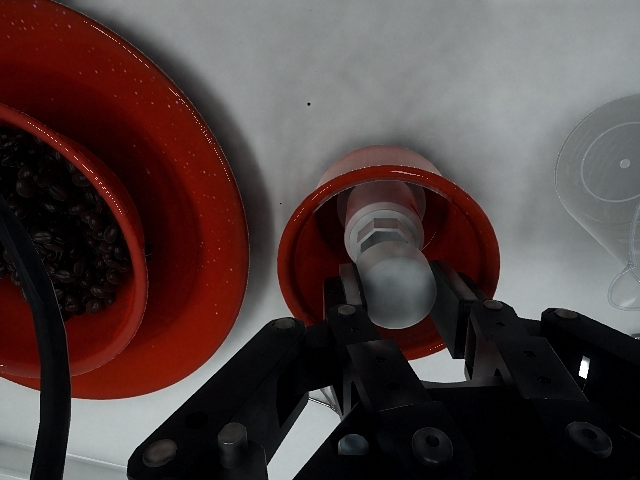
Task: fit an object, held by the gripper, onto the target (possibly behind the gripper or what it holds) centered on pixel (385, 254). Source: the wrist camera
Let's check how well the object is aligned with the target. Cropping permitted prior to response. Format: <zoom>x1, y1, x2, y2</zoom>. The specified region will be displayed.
<zoom>300, 200, 450, 350</zoom>
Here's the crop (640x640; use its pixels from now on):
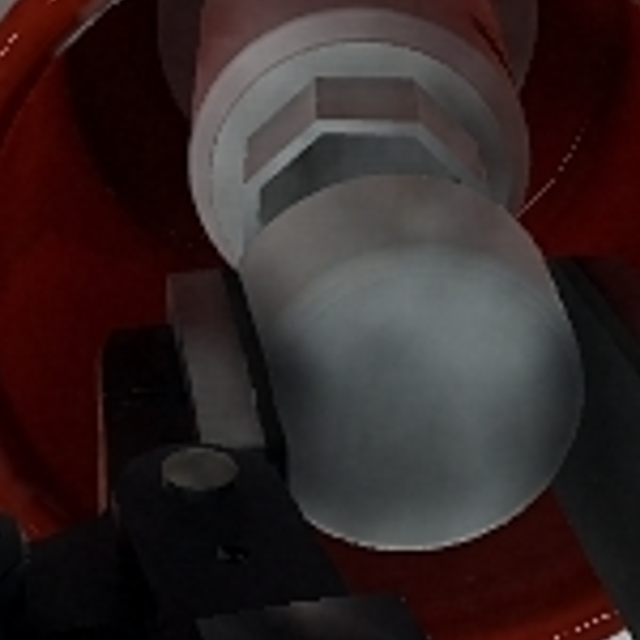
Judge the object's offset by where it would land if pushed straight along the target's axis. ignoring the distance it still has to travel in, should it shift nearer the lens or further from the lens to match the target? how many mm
nearer the lens, 2.4 mm
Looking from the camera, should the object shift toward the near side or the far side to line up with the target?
Near side
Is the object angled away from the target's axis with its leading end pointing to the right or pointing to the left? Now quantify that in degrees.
Left, 8°
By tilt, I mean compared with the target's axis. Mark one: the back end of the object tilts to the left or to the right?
right
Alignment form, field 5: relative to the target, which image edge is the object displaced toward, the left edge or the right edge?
Right edge
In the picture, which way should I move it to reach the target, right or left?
left
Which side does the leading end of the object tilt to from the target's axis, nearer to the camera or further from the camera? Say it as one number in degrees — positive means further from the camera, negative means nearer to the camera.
+2
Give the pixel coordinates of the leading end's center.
(386, 333)
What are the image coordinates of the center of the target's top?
(366, 233)
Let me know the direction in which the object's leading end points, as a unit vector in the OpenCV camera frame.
[-0.03, -0.35, 0.94]
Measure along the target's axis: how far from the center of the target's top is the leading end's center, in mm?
16.9 mm
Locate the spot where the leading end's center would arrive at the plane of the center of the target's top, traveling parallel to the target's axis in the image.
(377, 254)
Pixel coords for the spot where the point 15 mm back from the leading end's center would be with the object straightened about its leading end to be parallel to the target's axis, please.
(394, 416)
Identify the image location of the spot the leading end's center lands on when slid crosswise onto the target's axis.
(373, 311)
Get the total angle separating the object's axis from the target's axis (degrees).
8°
